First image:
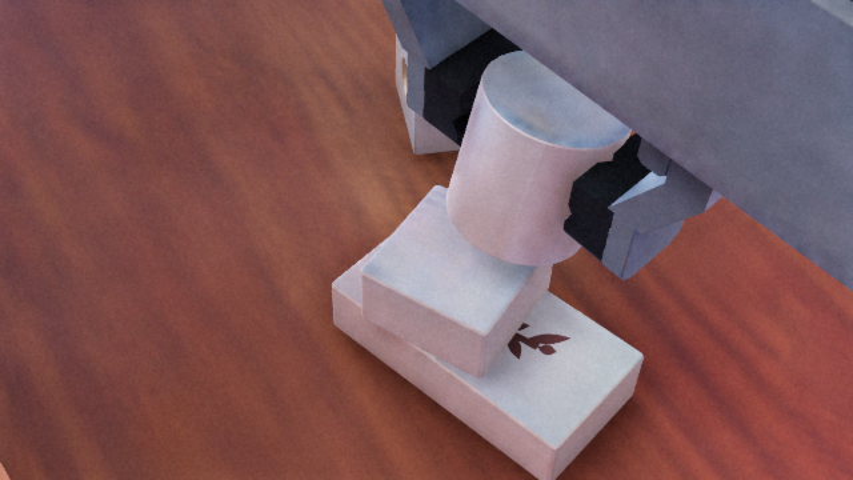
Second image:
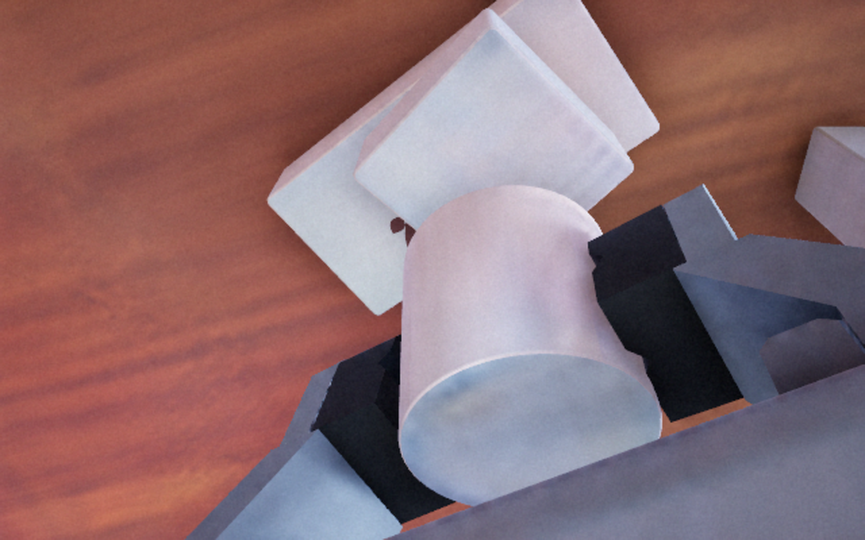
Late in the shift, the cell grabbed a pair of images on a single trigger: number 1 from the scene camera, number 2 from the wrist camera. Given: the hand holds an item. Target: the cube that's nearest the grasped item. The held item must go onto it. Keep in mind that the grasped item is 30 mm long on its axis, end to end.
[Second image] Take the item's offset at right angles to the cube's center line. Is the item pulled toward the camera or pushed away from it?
pushed
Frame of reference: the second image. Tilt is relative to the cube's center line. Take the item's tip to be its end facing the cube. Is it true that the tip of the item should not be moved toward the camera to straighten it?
Yes
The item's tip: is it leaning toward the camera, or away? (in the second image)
toward
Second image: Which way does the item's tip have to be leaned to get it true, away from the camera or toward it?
Away
